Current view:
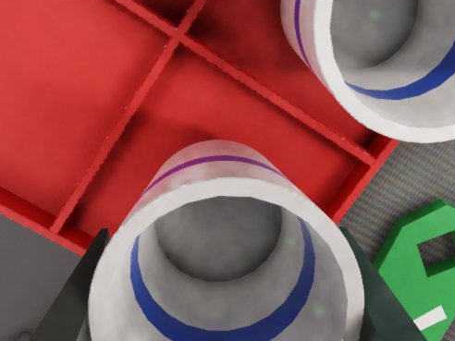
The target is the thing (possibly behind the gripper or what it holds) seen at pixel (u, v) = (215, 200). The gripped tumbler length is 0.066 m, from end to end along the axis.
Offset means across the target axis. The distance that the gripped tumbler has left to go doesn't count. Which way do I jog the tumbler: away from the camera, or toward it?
away

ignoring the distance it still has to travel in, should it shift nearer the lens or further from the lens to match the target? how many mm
further from the lens, 1.1 mm

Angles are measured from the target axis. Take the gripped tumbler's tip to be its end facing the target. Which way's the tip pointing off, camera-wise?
Away from the camera.

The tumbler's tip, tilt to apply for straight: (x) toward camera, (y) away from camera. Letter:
x
